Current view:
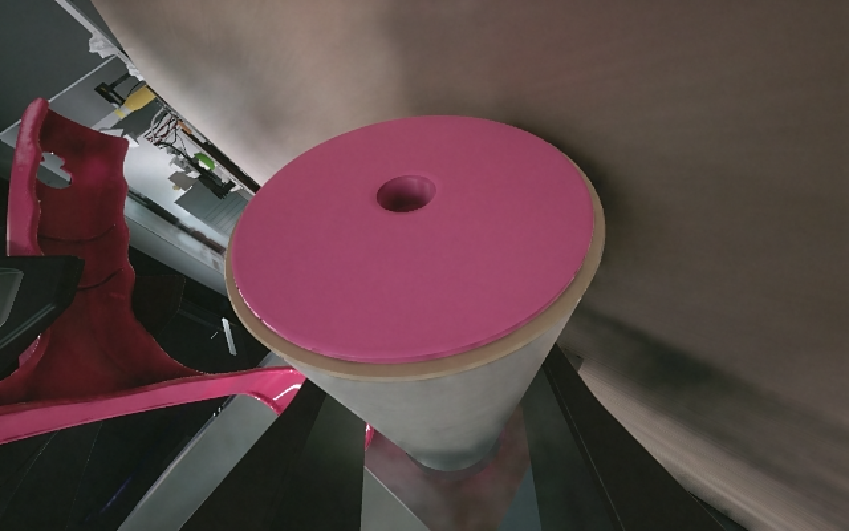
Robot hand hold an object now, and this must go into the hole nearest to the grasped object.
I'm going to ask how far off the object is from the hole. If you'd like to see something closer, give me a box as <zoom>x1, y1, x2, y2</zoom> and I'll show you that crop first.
<zoom>80, 11, 600, 531</zoom>
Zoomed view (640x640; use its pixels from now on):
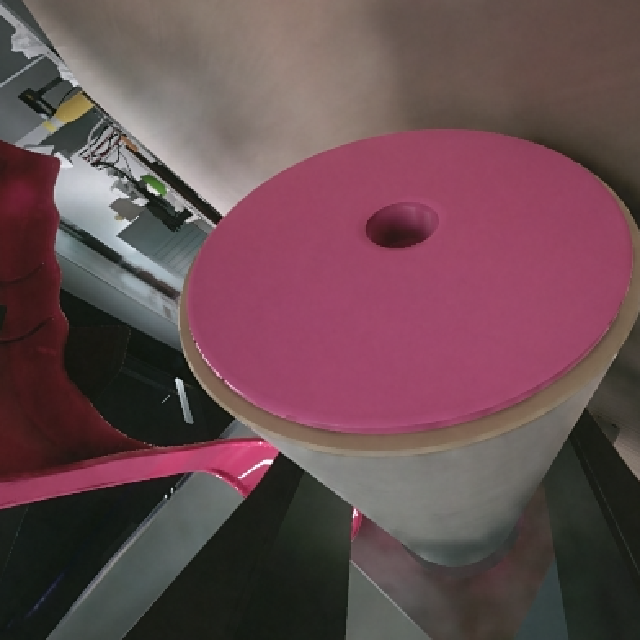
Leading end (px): (451, 483)
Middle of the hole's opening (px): (454, 494)
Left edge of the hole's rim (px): (387, 493)
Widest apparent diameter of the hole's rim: 155 px
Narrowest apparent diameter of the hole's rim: 136 px
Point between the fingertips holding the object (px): (446, 381)
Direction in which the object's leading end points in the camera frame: [0.11, 0.63, 0.77]
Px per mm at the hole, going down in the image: 3.4
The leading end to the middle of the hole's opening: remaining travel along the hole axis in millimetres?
Can't tell exactly from nearly end-on: roughly 1 to 15 mm. A look from the side would help.
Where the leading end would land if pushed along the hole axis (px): (452, 481)
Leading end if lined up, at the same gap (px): (452, 496)
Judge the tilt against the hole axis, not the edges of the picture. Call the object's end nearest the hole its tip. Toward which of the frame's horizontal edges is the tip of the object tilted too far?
Toward the bottom edge
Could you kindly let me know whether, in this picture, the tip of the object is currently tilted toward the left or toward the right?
The tip is tilted toward the left.
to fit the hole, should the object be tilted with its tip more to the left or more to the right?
right
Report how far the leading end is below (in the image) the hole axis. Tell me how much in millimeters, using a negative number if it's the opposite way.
-3.8
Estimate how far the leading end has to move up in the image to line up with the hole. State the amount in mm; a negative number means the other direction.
-3.8
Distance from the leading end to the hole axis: 3.8 mm
